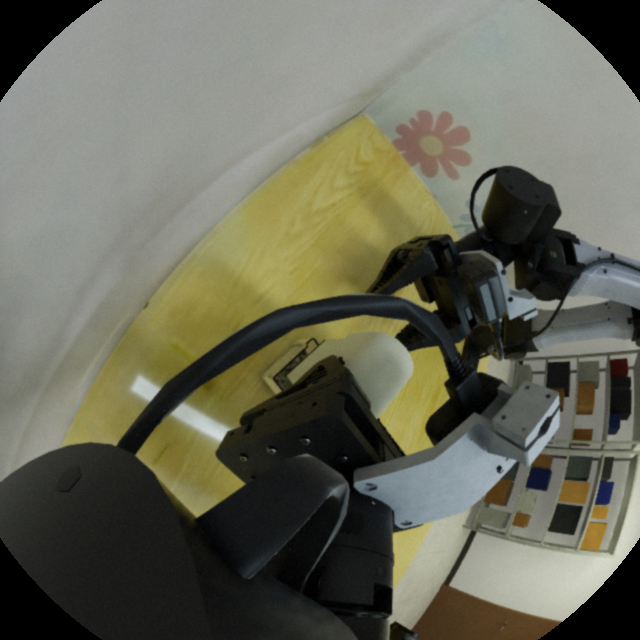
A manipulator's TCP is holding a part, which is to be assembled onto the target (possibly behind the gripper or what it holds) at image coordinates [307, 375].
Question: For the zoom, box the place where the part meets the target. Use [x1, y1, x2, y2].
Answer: [240, 270, 410, 440]
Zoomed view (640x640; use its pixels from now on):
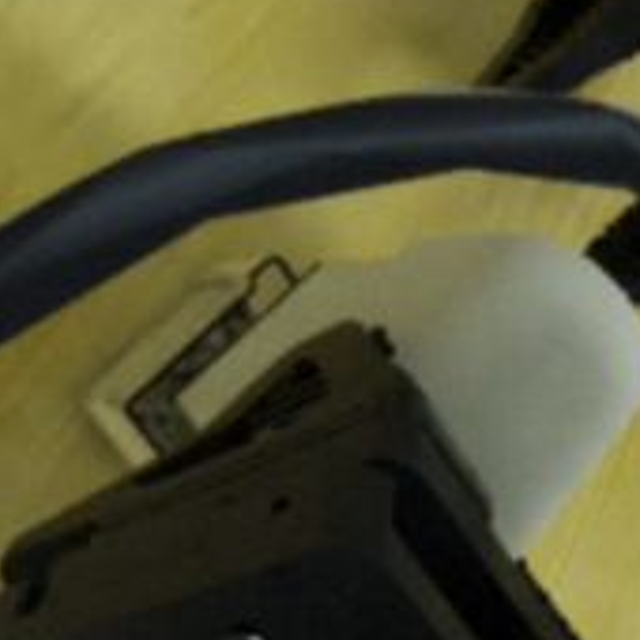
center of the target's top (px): (253, 396)
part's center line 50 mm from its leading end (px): (443, 430)
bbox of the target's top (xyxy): [113, 248, 373, 544]
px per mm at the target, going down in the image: 4.1
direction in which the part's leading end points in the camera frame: [-0.53, 0.08, 0.85]
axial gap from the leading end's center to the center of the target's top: 16 mm
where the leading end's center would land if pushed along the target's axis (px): (269, 399)
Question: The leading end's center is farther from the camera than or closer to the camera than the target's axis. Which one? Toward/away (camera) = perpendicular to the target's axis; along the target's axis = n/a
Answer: farther
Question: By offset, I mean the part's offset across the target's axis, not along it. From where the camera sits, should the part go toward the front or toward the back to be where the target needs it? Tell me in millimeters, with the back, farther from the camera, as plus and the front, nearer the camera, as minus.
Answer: -4 mm
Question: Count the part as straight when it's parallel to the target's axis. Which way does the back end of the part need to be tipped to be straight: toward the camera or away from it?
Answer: The back end needs to be tipped away from the camera.
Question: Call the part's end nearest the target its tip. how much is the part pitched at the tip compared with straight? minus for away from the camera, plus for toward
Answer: -2°
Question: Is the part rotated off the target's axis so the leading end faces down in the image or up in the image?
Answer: up
